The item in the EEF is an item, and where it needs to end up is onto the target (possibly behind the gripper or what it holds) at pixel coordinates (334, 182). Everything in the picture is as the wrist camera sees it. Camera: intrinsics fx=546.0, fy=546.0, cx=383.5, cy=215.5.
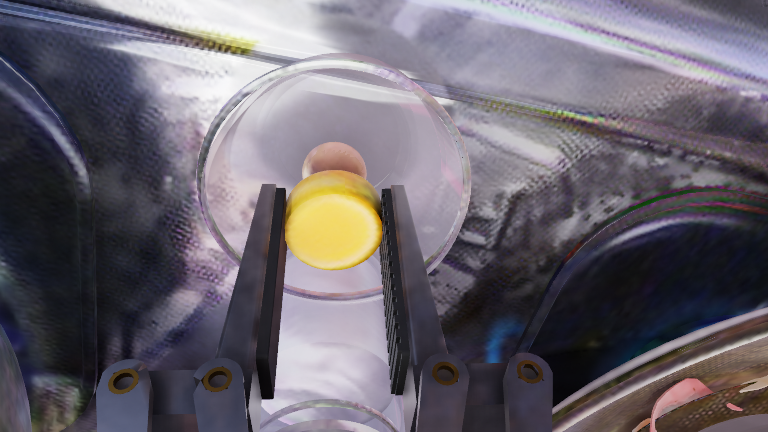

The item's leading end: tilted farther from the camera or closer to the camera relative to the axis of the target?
Closer
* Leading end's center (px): (334, 208)
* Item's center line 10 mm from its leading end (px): (333, 226)
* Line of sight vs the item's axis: 35°
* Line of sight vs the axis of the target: 28°
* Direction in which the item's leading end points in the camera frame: [-0.06, -0.58, 0.81]
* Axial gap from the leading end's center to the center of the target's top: 19.4 mm
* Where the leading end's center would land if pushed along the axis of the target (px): (334, 181)
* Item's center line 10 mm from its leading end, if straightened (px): (333, 224)
